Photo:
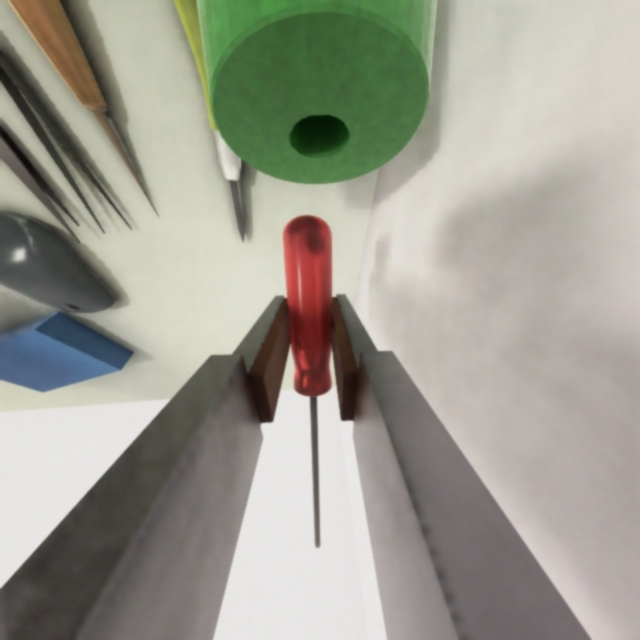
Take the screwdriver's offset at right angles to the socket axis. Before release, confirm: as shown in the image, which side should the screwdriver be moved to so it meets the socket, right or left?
Right
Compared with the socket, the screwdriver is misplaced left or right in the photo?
Left
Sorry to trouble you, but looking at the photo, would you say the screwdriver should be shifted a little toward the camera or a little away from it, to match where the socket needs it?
away
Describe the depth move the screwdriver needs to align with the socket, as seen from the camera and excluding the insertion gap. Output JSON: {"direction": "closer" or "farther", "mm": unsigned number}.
{"direction": "farther", "mm": 5.3}
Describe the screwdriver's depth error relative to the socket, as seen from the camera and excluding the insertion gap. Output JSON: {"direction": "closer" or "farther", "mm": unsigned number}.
{"direction": "closer", "mm": 5.3}
